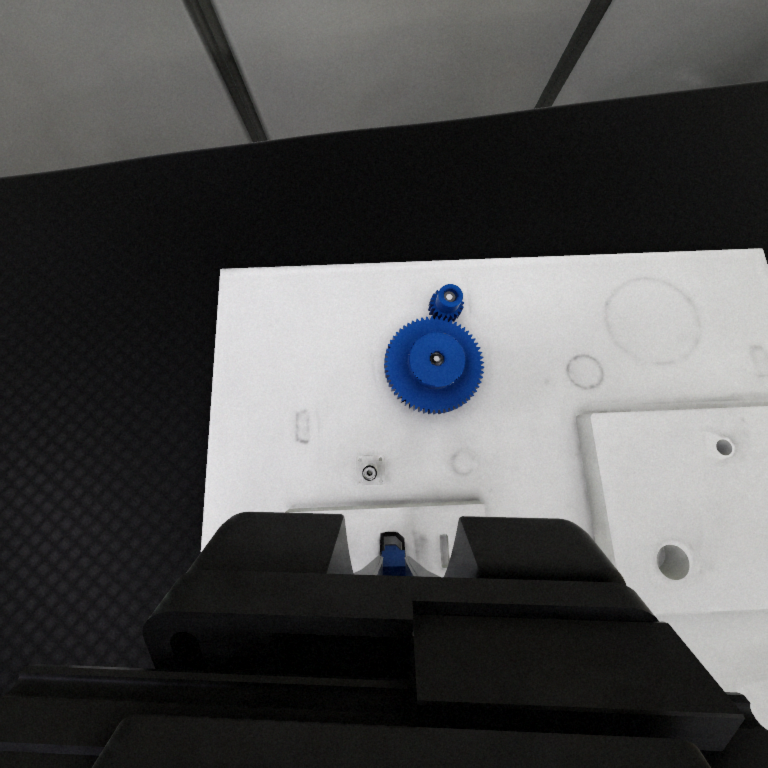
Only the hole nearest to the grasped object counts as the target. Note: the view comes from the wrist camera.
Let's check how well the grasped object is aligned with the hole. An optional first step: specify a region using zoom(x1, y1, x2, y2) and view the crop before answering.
zoom(330, 510, 430, 610)
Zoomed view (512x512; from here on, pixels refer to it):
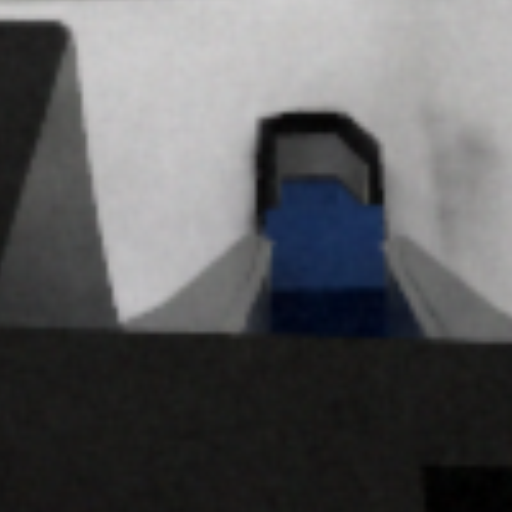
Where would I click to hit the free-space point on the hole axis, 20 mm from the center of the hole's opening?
x=330, y=309
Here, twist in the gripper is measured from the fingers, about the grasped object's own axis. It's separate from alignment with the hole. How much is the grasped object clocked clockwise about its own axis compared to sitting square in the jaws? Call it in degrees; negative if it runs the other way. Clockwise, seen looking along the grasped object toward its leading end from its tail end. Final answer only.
-2
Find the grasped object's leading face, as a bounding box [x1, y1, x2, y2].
[281, 175, 369, 349]
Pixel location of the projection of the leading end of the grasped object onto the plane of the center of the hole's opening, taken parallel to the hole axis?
x=324, y=245
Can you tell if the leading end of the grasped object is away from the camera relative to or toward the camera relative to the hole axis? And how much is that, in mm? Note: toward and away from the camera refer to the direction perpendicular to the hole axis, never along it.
away, 2 mm
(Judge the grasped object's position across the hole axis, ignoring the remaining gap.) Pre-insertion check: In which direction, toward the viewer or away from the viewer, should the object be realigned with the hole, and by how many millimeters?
Toward the viewer, 2 mm
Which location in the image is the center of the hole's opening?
x=323, y=225
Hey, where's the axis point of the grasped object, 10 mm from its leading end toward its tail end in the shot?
x=326, y=315
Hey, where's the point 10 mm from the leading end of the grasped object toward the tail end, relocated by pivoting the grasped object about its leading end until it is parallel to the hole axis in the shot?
x=329, y=304
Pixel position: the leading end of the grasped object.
x=325, y=261
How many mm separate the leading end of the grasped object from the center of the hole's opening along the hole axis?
4 mm
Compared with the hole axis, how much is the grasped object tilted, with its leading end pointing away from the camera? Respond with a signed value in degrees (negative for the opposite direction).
-6
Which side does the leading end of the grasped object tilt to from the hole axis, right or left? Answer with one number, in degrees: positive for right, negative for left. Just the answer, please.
2
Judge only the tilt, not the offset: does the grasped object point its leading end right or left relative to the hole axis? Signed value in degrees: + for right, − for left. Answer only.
2
